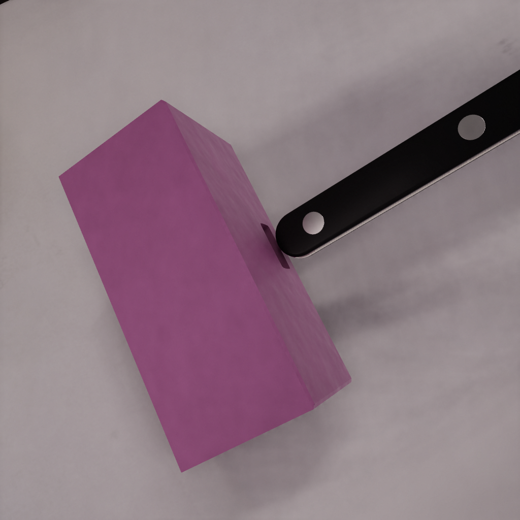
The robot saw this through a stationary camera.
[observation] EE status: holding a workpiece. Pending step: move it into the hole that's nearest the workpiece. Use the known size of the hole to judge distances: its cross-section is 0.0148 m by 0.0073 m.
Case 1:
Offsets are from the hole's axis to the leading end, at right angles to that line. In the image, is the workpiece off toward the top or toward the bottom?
Bottom
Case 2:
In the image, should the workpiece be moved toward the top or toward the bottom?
Top
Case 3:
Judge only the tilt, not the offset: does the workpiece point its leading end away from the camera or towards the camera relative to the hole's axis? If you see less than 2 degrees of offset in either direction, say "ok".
away
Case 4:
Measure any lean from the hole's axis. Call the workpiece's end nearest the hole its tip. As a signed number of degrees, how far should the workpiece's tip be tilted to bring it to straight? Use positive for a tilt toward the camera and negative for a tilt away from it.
+3°
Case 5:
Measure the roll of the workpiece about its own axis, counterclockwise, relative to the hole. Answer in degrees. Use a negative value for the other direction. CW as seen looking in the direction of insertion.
-2
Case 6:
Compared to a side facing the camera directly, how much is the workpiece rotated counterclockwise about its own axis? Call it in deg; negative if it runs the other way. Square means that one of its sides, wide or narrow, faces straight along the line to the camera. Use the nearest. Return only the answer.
-16
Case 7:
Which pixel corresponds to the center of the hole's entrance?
(275, 246)
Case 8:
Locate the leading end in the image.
(280, 246)
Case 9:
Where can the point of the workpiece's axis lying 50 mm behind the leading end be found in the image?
(440, 150)
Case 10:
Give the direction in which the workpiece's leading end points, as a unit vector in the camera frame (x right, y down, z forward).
[-0.81, 0.48, 0.34]
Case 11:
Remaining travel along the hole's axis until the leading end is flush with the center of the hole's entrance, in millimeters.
0.8 mm
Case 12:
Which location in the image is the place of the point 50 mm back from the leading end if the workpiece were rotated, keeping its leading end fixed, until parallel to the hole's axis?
(439, 151)
